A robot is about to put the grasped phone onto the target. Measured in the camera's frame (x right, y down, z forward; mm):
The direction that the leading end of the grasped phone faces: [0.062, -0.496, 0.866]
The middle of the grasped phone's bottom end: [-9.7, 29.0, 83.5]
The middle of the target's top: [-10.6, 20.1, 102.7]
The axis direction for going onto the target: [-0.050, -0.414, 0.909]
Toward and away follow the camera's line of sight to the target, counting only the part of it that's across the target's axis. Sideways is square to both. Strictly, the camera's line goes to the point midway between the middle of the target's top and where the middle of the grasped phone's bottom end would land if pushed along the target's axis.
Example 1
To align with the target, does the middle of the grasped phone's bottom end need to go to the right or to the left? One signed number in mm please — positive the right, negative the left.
0.1

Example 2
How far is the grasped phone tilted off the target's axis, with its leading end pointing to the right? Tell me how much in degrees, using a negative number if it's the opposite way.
6

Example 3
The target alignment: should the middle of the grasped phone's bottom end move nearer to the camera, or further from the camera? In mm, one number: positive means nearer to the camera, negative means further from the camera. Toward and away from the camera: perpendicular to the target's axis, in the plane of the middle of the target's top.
0.2

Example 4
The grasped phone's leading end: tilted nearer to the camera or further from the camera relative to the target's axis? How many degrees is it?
Nearer, 6 degrees
